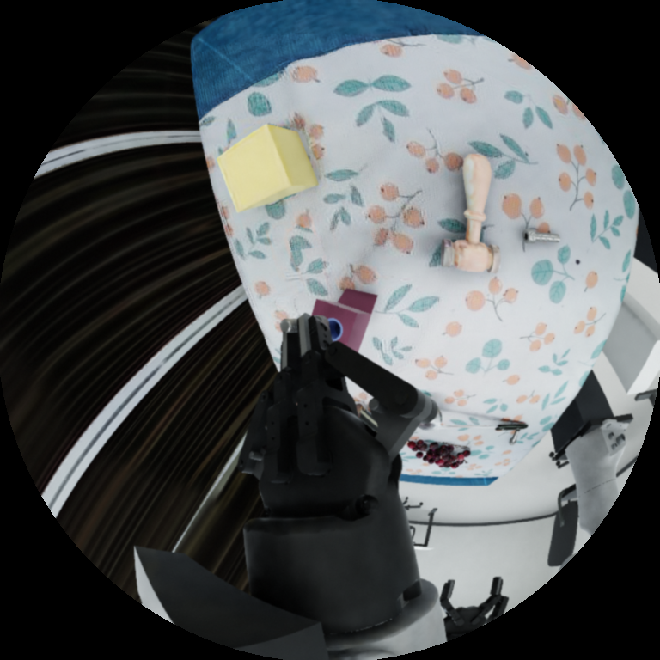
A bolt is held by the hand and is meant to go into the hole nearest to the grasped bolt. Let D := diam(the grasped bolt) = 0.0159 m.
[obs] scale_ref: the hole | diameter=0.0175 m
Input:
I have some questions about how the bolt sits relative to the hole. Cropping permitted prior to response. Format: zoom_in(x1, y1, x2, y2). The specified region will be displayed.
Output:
zoom_in(250, 270, 350, 370)
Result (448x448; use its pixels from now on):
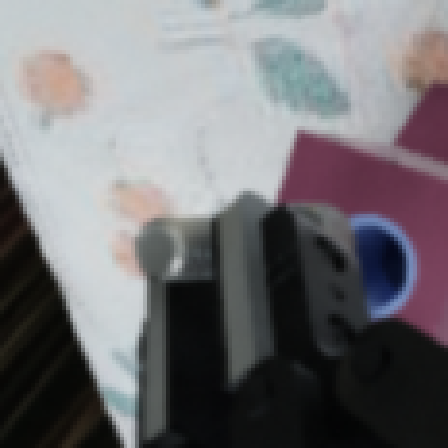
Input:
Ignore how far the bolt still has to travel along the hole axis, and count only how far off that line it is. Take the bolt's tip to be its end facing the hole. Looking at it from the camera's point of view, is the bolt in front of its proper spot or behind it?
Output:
behind
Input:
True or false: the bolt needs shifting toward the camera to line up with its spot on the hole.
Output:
True
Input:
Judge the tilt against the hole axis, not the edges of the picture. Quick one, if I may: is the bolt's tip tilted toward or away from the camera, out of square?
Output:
Toward
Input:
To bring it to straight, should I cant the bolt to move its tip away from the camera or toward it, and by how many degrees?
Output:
Tip away from the camera, 5°
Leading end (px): [322, 245]
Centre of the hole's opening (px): [366, 267]
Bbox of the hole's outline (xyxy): [327, 224, 407, 310]
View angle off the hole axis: 23°
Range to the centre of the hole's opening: 20.9 cm
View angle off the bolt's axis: 30°
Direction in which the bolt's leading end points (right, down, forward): [0.48, -0.03, 0.88]
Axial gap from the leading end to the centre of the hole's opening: 15.2 mm
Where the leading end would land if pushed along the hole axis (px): [354, 243]
